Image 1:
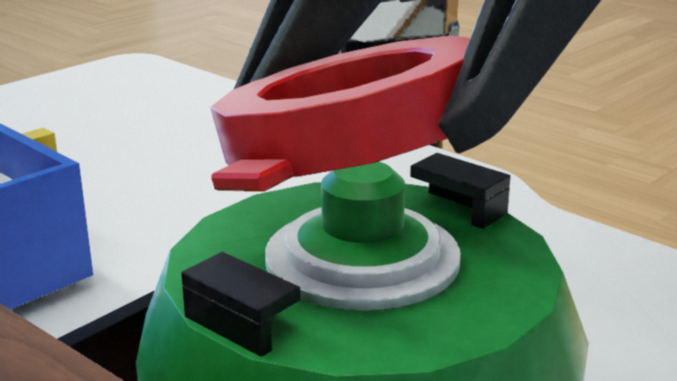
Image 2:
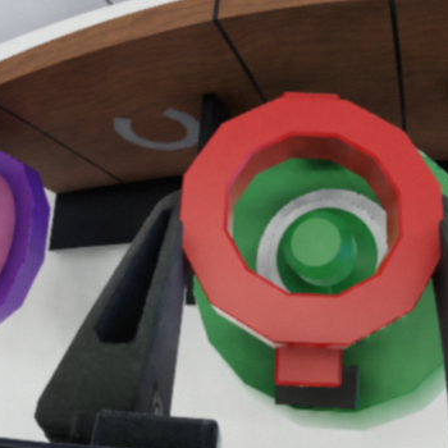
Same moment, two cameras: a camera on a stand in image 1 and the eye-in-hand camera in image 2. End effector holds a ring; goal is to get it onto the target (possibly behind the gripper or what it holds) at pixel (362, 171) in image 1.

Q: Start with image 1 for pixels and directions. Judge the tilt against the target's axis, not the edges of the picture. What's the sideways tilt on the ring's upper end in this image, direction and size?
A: Left, 13°
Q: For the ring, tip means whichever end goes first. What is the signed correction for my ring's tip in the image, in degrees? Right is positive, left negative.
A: -13°
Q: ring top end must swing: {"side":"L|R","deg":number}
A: {"side":"R","deg":13}
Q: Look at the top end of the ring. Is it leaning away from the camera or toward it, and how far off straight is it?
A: Away from the camera, 8 degrees
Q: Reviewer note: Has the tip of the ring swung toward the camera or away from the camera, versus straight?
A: The tip has swung 8° toward the camera.
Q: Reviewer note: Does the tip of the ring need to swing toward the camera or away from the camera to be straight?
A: The tip needs to swing 8° away from the camera.
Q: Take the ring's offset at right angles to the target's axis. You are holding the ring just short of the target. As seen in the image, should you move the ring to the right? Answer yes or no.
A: Yes
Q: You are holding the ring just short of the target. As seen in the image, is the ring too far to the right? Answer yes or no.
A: No
